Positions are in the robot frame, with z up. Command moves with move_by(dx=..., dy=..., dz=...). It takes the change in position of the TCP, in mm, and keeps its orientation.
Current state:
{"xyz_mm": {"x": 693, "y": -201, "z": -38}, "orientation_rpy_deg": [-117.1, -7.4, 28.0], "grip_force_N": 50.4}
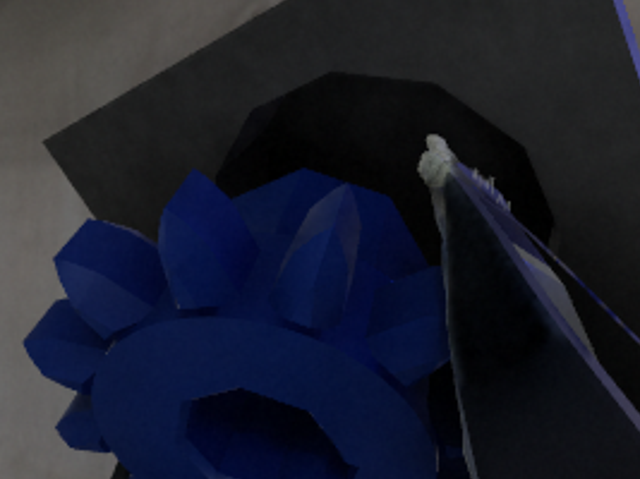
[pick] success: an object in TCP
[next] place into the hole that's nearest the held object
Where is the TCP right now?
{"x": 693, "y": -201, "z": -38}
